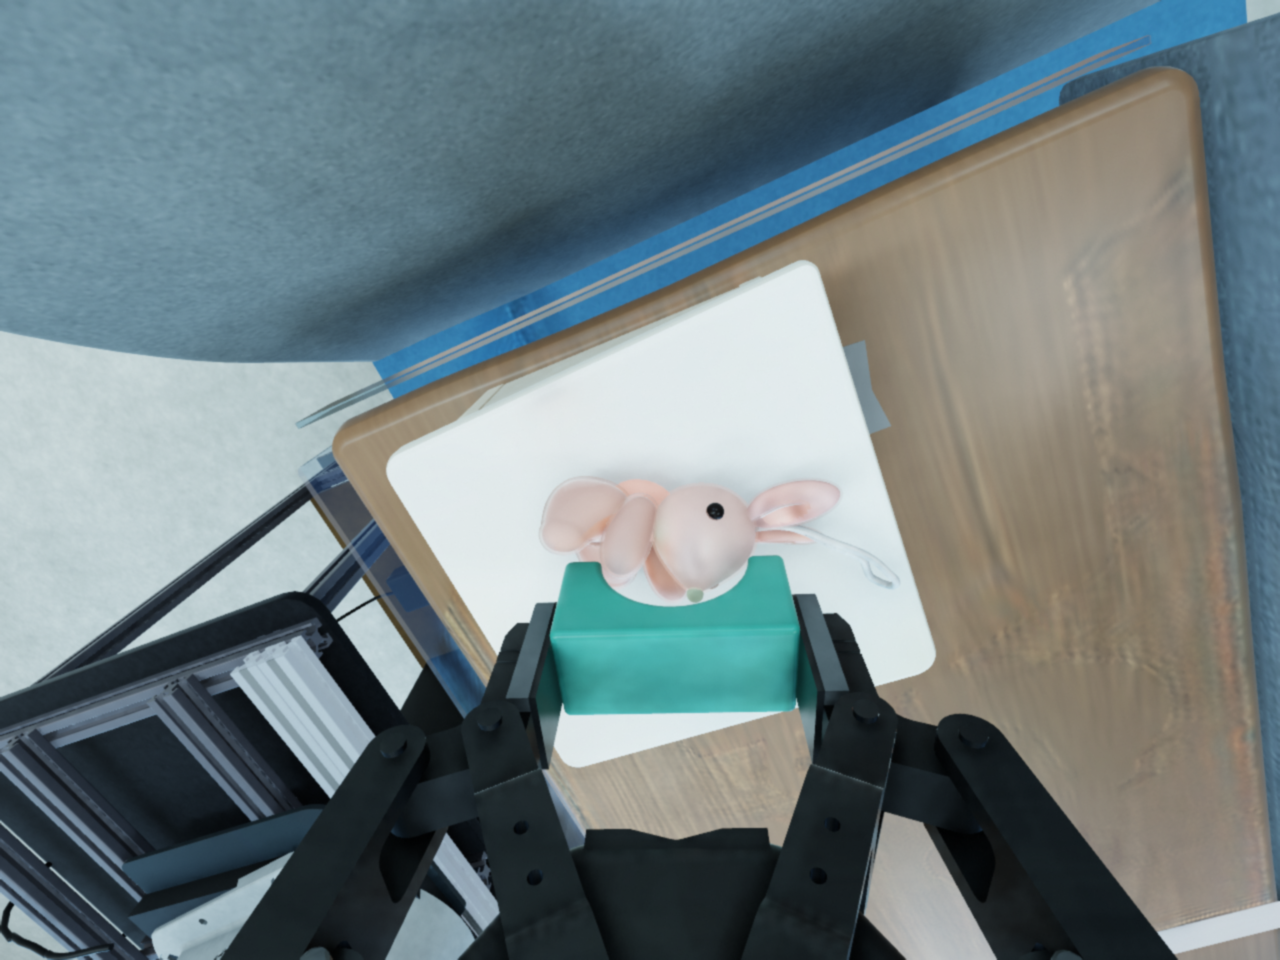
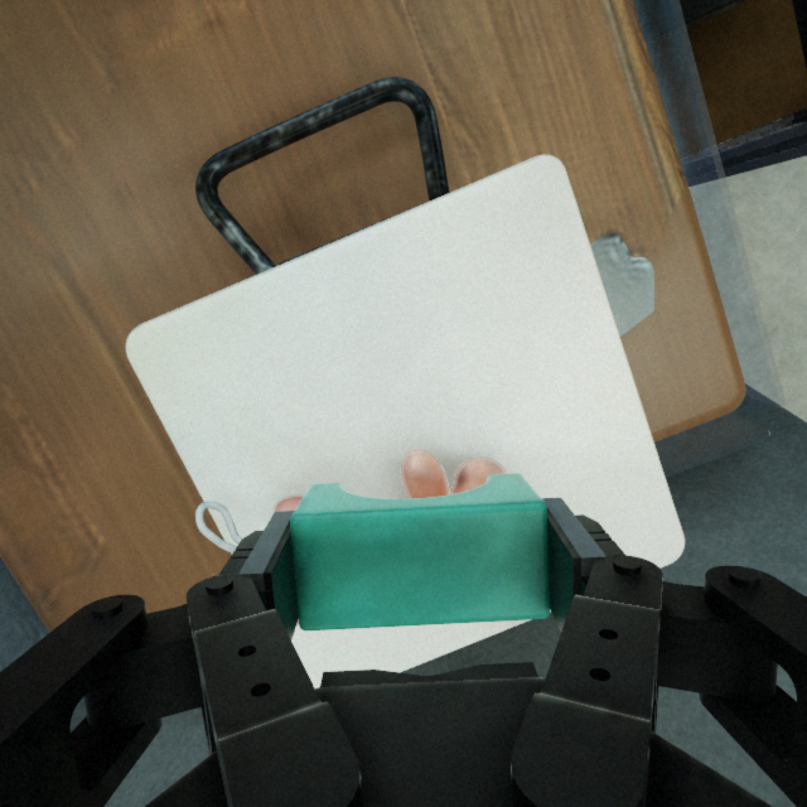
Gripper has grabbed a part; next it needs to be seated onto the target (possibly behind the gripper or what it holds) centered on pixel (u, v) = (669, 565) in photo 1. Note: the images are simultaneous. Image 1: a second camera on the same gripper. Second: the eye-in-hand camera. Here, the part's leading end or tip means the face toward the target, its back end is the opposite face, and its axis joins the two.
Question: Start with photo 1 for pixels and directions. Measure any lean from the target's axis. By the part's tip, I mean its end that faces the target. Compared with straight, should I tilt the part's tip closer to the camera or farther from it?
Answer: Farther from the camera.
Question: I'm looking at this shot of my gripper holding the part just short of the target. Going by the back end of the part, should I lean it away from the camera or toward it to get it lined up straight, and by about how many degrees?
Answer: Toward the camera, 7°
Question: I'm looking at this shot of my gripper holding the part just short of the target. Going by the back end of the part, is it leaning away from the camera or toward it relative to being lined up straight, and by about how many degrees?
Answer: Away from the camera, 7°
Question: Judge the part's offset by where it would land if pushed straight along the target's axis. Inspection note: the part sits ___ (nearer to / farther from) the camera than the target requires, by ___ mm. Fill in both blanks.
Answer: Nearer to, 9.0 mm
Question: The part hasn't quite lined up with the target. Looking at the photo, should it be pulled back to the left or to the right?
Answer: It should be pulled back to the left.
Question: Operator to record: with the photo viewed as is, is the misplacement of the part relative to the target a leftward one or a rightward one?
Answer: Rightward
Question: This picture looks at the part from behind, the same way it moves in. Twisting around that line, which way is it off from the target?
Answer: Clockwise.
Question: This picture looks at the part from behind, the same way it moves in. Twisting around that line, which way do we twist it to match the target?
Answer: Counterclockwise.
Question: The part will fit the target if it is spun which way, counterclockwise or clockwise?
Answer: counterclockwise
